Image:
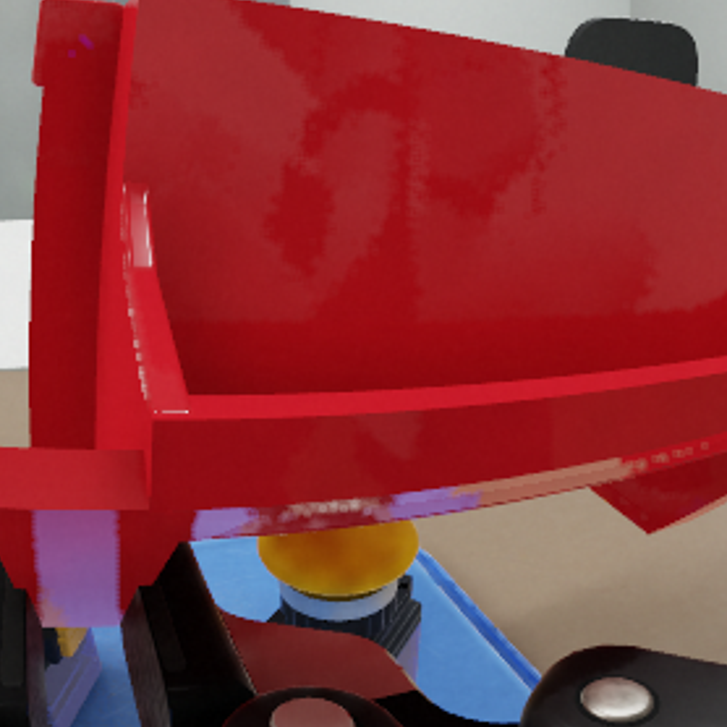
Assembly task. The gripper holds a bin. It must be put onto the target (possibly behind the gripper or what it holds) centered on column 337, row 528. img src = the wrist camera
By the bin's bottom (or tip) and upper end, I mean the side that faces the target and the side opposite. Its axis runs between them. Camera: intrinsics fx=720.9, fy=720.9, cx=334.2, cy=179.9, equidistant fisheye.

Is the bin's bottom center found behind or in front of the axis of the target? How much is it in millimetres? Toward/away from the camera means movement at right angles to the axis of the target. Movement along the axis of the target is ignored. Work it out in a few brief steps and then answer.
Bottom at (290, 393), target at (337, 528)
Gap along the axis ≈ 37.5 mm
Pushed straight on, it lands at (295, 527)
Its miss has a component of 1.4 px away from the viewer
Scale that way ≈ 2.3 px/mm
Offset = 1.4 / 2.3 = 0.6 mm
=> behind, 0.6 mm

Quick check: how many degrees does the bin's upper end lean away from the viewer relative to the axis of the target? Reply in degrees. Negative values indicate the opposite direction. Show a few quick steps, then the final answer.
If it were straight, the bin would be seen about 65° from end-on
It's seen about 65° from end-on
Its upper end leans 65 - 65 = 0°
=> 0

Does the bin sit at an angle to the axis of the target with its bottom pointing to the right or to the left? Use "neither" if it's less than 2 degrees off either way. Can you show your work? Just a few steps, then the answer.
Bottom at (290, 393)
50 mm back along its center line: (317, 174)
If it were straight, that would be at (284, 172)
The difference has a component of 32.4 px to the right
At about 4.79 px/mm, that's 32.4 / 4.79 = 6.8 mm
Its upper end leans asin(6.8 / 50) = 8° that way, so its bottom points to the left
=> left

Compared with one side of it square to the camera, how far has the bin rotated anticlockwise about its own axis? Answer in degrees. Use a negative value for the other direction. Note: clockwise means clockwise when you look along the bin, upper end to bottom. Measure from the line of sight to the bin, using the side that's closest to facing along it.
20

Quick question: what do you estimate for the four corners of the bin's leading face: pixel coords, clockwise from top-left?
(46, 287), (384, 297), (693, 524), (35, 633)

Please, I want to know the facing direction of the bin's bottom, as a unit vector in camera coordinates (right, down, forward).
[-0.13, 0.98, 0.13]

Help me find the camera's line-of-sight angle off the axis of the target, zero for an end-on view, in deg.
54 degrees

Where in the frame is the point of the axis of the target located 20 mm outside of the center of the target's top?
(337, 460)

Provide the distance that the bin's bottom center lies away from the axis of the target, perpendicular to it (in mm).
10.3 mm
